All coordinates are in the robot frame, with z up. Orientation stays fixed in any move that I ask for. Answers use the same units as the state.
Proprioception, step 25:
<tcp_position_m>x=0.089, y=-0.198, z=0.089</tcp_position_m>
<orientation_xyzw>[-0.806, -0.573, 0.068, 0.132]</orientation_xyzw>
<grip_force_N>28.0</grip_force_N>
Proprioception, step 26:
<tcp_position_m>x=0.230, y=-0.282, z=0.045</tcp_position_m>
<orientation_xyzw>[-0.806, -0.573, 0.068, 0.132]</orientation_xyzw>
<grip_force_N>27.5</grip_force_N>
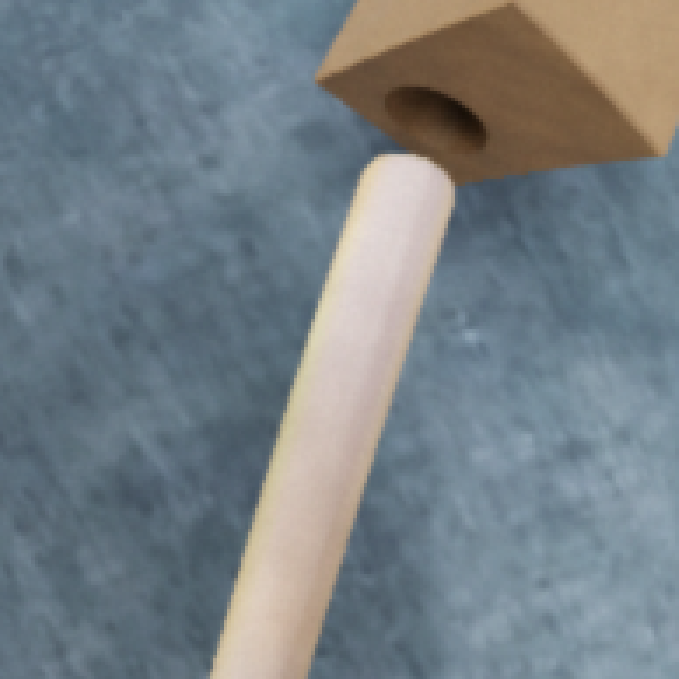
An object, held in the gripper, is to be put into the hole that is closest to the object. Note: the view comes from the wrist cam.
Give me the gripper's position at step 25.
x=0.089, y=-0.198, z=0.089
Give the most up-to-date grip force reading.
27.5 N
